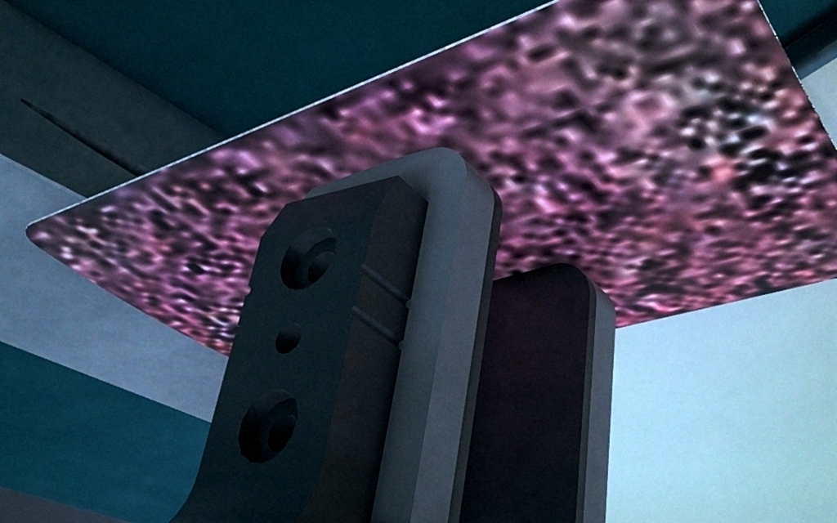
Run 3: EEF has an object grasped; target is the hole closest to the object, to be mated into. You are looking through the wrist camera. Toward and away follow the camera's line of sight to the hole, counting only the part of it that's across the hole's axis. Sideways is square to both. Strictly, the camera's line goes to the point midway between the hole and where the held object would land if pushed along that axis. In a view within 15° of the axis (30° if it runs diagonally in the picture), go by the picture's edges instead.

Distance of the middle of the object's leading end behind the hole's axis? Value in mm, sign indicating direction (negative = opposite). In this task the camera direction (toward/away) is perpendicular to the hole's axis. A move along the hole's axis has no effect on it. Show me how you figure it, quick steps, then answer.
Leading end at (186, 329), hole at (188, 198)
Gap along the axis ≈ 3.7 mm
Pushed straight in, it lands at (170, 338)
Its miss has a component of 91.1 px toward the viewer
Scale that way ≈ 4.81 px/mm
Offset = 91.1 / 4.81 = 18.9 mm
Answer: -18.9

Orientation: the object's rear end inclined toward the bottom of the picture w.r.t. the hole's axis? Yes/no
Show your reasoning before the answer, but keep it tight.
Leading end at (186, 329)
50 mm back along its center line: (492, 238)
If it were straight, that would be at (462, 174)
The difference has a component of 69.9 px toward the bottom of the picture
At about 8.77 px/mm, that's 69.9 / 8.77 = 8.0 mm
Its rear end leans asin(8.0 / 50) = 9° that way, so its leading end points toward the top of the picture
Answer: yes

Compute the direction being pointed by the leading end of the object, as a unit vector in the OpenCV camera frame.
[-0.82, 0.24, 0.52]
